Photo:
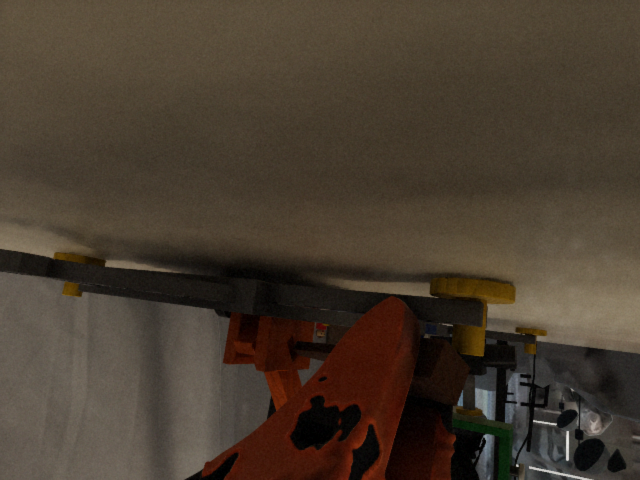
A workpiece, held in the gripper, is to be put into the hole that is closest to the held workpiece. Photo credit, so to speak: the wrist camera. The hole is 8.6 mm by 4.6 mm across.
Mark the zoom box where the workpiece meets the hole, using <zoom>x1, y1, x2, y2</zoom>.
<zoom>270, 310, 370, 410</zoom>
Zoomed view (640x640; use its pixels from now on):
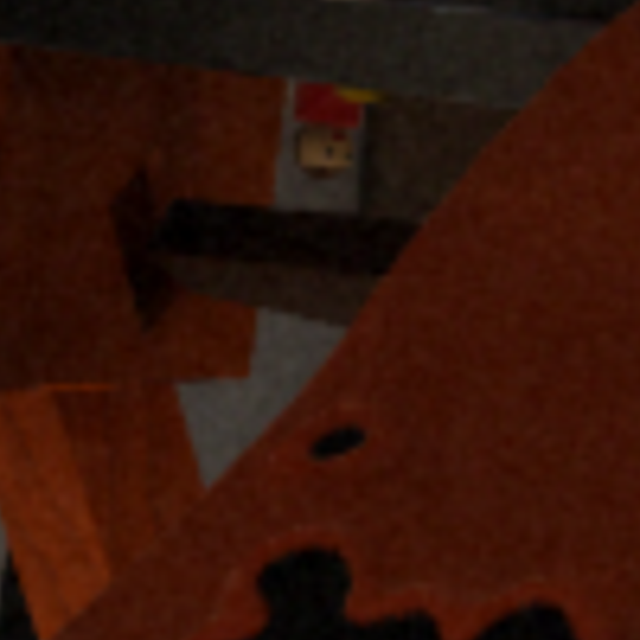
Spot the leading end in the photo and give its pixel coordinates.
x=181, y=244
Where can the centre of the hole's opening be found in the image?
x=150, y=243
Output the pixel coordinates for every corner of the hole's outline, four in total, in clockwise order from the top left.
x=153, y=162, x=185, y=275, x=146, y=324, x=113, y=209
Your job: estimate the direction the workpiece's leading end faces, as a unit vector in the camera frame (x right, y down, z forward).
[-0.61, 0.10, 0.78]
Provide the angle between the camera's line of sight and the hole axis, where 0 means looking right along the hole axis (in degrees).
58°
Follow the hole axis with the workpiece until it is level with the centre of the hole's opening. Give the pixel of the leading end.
x=152, y=240
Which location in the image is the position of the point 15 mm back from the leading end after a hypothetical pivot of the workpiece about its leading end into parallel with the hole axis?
x=392, y=277
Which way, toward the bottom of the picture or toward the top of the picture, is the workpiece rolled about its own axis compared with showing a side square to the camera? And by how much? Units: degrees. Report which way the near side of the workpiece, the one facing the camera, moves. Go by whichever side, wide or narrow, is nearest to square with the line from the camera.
Can't tell exactly from this view: somewhere between 47° up and 15° up. I'd look again from closer, or from another side.
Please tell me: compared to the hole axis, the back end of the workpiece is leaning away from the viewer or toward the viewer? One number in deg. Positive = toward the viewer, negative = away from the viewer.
23
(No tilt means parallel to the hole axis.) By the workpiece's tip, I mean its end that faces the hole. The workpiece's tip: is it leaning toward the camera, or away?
away
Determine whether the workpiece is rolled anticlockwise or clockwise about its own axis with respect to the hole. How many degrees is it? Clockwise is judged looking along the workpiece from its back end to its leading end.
Unclear from this view: somewhere between 7° anticlockwise and 38° anticlockwise. I'd look again from closer, or from another side.
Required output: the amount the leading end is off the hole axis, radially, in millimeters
0.3 mm
